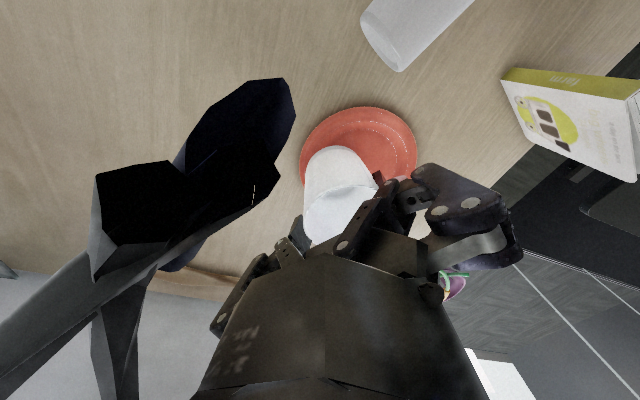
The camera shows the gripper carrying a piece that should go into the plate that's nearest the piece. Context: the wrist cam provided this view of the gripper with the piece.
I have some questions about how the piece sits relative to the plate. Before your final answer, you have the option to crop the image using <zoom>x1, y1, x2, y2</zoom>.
<zoom>230, 80, 460, 310</zoom>
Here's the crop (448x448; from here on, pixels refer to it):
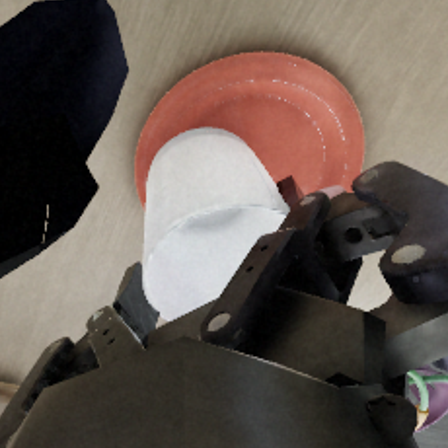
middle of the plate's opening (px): (250, 178)
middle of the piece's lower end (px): (202, 179)
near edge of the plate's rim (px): (226, 87)
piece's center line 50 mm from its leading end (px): (215, 230)
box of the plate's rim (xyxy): [156, 81, 346, 252]
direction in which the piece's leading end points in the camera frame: [-0.07, -0.59, 0.80]
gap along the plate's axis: 3.6 mm
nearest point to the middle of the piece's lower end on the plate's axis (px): (252, 181)
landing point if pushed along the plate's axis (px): (201, 176)
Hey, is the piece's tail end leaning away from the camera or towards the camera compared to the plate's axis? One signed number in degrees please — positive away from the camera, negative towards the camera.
1
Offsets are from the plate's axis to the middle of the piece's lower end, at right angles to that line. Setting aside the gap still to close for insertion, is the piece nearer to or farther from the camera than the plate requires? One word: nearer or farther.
nearer
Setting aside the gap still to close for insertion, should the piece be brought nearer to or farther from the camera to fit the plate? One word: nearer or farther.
farther
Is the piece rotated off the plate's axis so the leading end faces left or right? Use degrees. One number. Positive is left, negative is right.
1
